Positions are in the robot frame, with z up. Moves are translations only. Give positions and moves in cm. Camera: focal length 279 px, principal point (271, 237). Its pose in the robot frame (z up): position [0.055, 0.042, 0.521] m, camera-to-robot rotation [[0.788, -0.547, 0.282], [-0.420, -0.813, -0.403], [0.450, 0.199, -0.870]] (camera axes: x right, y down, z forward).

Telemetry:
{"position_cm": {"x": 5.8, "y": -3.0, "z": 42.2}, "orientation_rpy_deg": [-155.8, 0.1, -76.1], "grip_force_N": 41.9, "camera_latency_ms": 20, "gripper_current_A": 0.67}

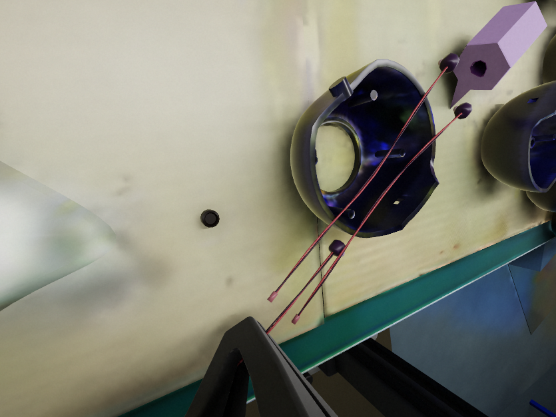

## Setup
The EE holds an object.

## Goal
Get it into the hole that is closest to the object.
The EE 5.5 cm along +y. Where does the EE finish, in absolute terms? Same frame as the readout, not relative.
{"x": 5.8, "y": 2.5, "z": 42.2}

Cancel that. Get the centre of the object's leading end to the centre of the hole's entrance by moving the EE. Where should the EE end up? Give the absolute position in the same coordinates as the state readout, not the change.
{"x": 17.7, "y": -0.2, "z": 41.4}
